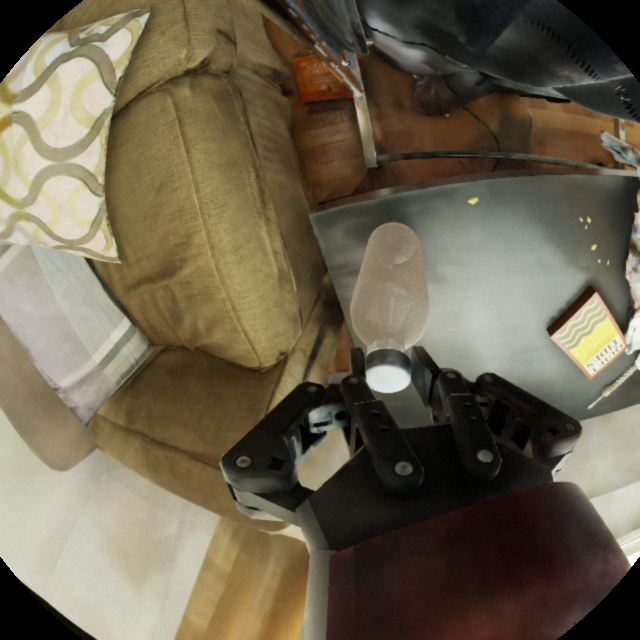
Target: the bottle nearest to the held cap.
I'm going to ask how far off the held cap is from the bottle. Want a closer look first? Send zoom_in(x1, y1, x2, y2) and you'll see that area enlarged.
zoom_in(330, 310, 430, 410)
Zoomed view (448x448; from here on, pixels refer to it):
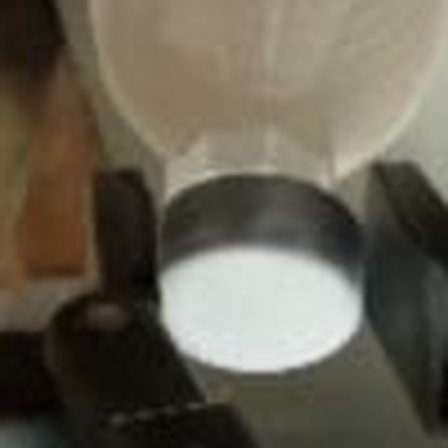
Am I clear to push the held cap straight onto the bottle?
Not yet. Swing the held cap's rear end 4.9° nearer to the camera, pivoting on its leading end. Move the held cap 1.9 mm to the left. Then guide it straight on.
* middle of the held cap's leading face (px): x=258, y=241
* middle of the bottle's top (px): x=246, y=229
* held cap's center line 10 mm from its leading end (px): x=252, y=297
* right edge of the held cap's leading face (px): x=363, y=249
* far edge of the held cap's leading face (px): x=251, y=303
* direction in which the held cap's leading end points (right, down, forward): [0.24, -0.67, 0.71]
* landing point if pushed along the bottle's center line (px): x=259, y=229
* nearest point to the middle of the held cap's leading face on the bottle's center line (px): x=244, y=240
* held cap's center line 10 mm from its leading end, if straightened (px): x=253, y=293
